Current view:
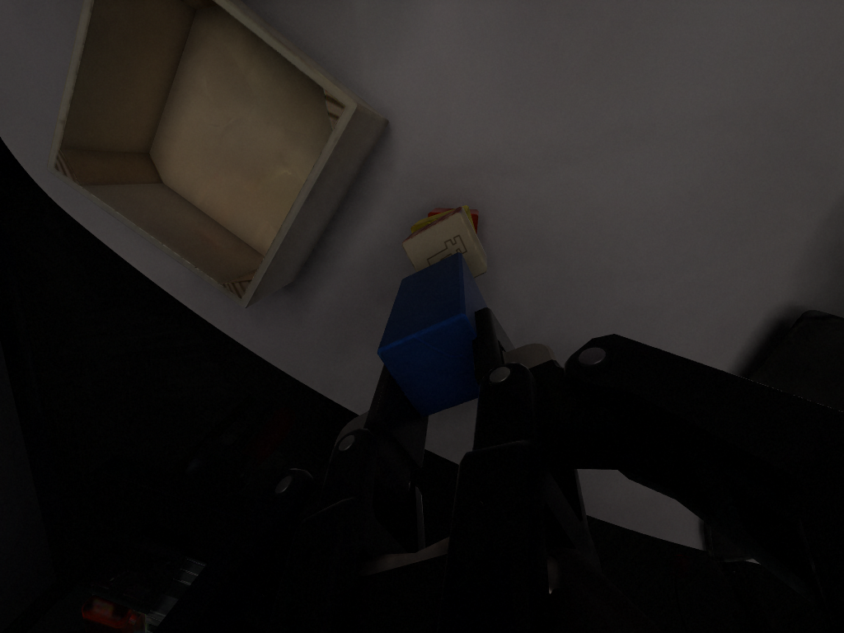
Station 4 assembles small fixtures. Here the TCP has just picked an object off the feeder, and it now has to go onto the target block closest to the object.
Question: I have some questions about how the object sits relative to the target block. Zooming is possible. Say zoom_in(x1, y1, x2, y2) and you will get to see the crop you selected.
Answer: zoom_in(260, 160, 550, 450)
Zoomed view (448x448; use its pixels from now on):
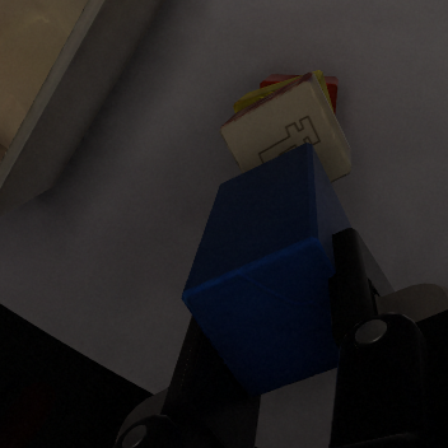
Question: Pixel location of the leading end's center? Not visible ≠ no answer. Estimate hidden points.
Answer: (285, 206)
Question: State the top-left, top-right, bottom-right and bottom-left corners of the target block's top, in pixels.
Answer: (215, 128), (307, 78), (354, 173), (264, 216)
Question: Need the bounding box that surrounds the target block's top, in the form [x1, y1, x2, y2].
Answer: [215, 78, 354, 216]
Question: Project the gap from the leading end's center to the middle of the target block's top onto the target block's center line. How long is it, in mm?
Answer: Hard to tell from nearly end-on: probably 4 to 21 mm. A look from the side would help.
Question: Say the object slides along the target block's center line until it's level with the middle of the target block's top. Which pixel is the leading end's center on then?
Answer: (287, 198)
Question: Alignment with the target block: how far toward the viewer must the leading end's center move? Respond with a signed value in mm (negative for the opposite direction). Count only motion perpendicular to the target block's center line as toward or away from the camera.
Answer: 13
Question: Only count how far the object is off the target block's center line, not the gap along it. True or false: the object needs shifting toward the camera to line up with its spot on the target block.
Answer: True
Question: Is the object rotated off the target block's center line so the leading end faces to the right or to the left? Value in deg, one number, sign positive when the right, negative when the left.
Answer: -6
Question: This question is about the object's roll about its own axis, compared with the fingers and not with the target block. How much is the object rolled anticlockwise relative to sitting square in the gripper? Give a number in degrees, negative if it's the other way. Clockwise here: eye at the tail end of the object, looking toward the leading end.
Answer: -3
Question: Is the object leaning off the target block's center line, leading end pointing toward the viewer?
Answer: Yes
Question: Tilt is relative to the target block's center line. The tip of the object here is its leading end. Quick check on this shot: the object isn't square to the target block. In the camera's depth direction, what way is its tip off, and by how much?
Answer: Toward the camera, 4°
